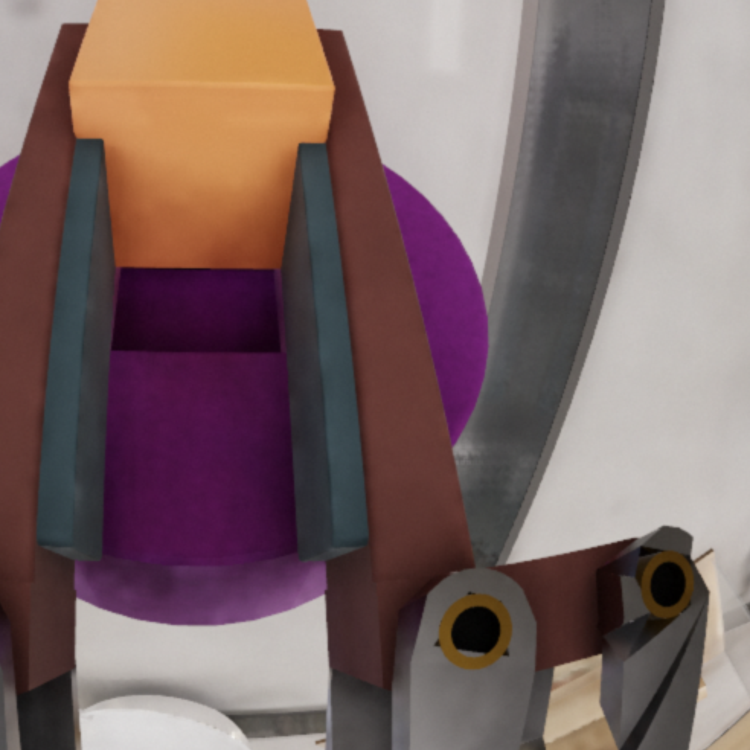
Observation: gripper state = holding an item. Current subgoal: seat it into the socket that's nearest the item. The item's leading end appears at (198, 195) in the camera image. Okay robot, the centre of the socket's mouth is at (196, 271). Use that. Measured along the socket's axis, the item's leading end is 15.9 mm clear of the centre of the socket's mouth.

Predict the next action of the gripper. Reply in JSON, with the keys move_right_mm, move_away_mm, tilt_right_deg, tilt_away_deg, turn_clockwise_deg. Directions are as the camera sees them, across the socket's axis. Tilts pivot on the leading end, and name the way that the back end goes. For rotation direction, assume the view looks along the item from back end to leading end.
{"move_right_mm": -0.1, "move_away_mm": -0.1, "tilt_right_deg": 0, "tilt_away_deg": 0, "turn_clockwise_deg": 0}
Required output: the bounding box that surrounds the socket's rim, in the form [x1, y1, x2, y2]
[93, 204, 298, 352]
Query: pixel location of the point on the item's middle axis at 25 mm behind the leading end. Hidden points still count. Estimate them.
(202, 37)
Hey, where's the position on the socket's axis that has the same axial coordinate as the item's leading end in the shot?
(197, 195)
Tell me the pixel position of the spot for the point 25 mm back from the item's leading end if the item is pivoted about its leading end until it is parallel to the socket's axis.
(201, 38)
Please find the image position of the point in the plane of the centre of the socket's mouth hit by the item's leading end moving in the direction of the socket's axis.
(197, 271)
